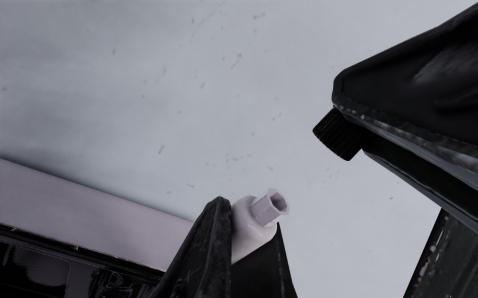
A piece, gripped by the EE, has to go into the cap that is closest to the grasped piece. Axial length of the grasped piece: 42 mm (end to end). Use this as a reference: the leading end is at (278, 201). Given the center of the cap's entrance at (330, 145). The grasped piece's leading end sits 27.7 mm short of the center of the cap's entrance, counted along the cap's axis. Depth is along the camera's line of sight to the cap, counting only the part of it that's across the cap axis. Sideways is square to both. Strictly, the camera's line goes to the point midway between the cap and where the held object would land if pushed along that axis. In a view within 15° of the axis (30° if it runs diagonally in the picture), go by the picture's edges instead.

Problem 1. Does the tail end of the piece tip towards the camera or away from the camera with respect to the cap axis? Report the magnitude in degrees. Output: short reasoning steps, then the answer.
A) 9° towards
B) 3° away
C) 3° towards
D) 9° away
Leading end at (278, 201)
20 mm back along its center line: (244, 225)
If it were straight, that would be at (246, 235)
The difference has a component of 4.3 px away from the camera
At about 1.32 px/mm, that's 4.3 / 1.32 = 3.3 mm
Its tail end leans asin(3.3 / 20) = 9° that way, so its leading end points towards the camera
Answer: D

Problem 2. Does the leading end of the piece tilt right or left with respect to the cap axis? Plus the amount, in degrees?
Right, 8°

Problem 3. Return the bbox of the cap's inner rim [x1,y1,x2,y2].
[314, 132, 345, 159]

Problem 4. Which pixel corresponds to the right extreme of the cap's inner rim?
(345, 159)

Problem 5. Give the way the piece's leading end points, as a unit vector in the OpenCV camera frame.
[0.61, -0.60, -0.52]

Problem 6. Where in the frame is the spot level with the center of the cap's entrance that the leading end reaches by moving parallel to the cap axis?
(331, 146)

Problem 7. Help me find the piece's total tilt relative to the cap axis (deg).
13°
